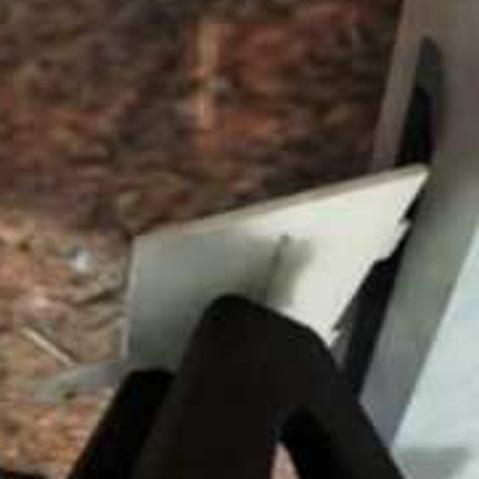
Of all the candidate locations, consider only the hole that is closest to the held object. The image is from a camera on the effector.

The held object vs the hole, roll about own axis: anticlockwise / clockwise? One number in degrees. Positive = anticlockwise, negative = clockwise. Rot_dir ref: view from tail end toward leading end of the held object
-14
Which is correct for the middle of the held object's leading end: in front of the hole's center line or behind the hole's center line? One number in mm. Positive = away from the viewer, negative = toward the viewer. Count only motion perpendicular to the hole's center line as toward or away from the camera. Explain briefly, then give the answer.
Leading end at [362, 293], hole at [379, 283]
Gap along the axis ≈ 1.5 mm
Pushed straight in, it lands at [372, 290]
Its miss has a component of 8.8 px away from the viewer
Scale that way ≈ 3.41 px/mm
Offset = 8.8 / 3.41 = 2.6 mm
Answer: 2.6
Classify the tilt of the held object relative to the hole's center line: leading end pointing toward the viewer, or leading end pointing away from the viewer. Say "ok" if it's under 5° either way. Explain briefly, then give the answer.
Leading end at [362, 293]
30 mm back along its center line: [146, 360]
If it were straight, that would be at [145, 359]
The difference has a component of 0.9 px toward the viewer
At about 1.45 px/mm, that's 0.9 / 1.45 = 0.6 mm
Its tail end leans asin(0.6 / 30) = 1° that way, so its leading end points away from the viewer
Answer: ok
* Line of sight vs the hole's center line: 63°
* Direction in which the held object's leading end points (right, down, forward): [0.91, -0.28, 0.30]
